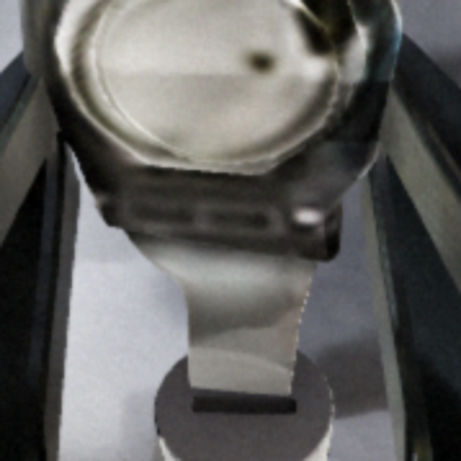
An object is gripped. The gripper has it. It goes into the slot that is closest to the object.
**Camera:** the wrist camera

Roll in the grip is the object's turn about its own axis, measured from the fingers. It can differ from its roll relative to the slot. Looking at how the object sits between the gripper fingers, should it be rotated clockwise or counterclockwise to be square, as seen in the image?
Counterclockwise

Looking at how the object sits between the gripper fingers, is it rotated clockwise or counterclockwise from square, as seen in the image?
Clockwise

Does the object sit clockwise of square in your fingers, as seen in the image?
Yes

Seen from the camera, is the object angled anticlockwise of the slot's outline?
No

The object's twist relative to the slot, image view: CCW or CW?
CW
